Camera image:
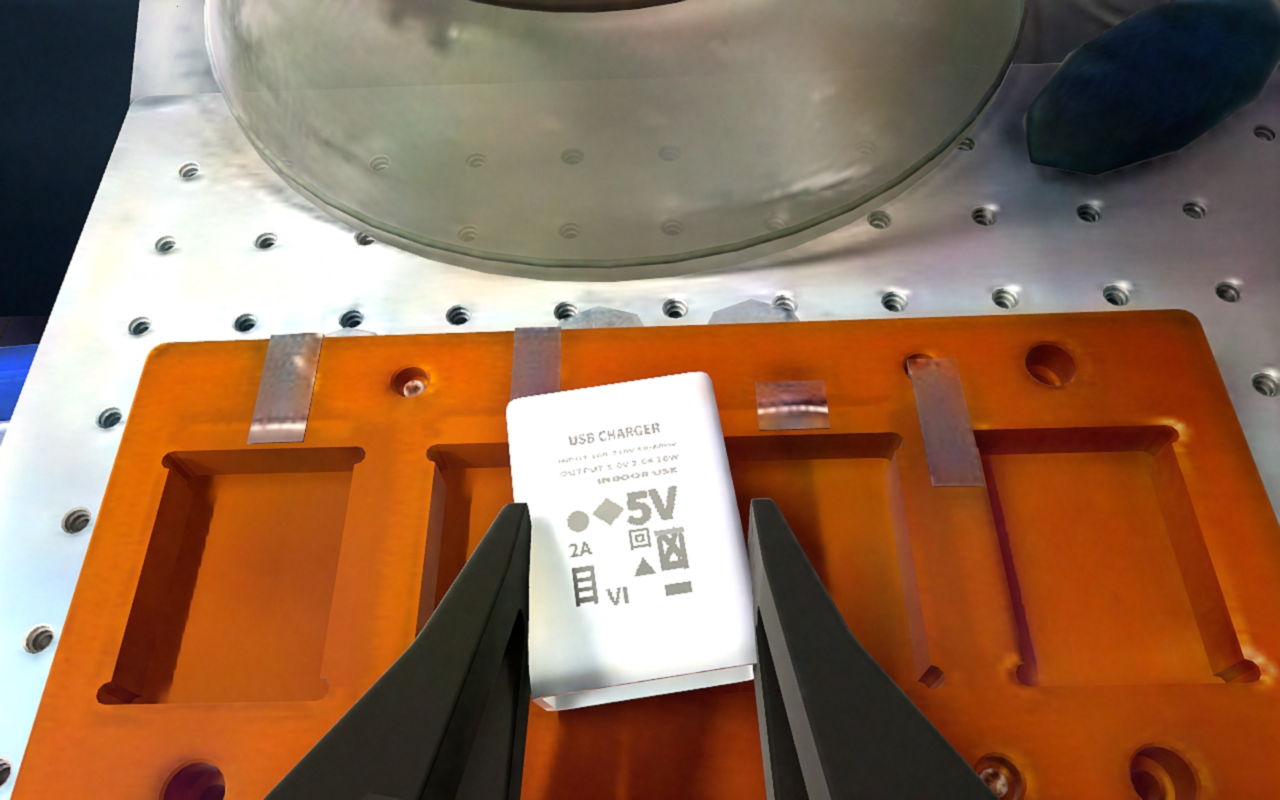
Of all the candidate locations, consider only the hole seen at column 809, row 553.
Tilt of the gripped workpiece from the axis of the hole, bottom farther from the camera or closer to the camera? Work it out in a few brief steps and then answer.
If it were straight, the gripped workpiece would be seen about 21° from end-on
It's seen about 13° from end-on
Its back end leans 21 - 13 = 8° closer to the camera, so its bottom points farther from the camera
Answer: farther
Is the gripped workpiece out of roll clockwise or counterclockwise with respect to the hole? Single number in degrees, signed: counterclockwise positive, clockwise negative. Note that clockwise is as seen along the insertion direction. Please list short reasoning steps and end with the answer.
Across its bottom, its midline runs from x=537, y=571 to x=728, y=541
Matched to the hole, that would run from x=537, y=558 to x=729, y=554
So it's rolled about 8° counterclockwise
Answer: 8
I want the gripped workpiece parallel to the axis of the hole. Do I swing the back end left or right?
left
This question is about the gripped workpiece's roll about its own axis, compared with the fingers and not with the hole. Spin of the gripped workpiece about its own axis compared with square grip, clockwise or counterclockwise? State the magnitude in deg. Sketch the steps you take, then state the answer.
Across its bottom, its midline runs from x=537, y=571 to x=728, y=541
Square in the fingers, that would run from x=537, y=557 to x=730, y=555
So it's rolled about 8° counterclockwise
Answer: 8° counterclockwise
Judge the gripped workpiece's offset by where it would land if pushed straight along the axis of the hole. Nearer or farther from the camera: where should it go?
farther
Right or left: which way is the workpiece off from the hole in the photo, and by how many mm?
Left, 29.9 mm
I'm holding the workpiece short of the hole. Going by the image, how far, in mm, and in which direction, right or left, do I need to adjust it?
29.9 mm, right
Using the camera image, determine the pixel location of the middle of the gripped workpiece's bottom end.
x=633, y=556
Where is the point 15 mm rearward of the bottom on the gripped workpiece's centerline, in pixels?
x=629, y=535
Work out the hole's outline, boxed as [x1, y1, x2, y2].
[694, 430, 945, 694]
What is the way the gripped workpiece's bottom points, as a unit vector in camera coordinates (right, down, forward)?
[0.03, 0.38, 0.93]
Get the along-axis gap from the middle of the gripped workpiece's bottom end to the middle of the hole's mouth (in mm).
4.1
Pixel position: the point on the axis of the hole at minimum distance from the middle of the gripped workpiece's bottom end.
x=812, y=544
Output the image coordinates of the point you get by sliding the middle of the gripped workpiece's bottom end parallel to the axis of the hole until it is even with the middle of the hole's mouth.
x=634, y=565
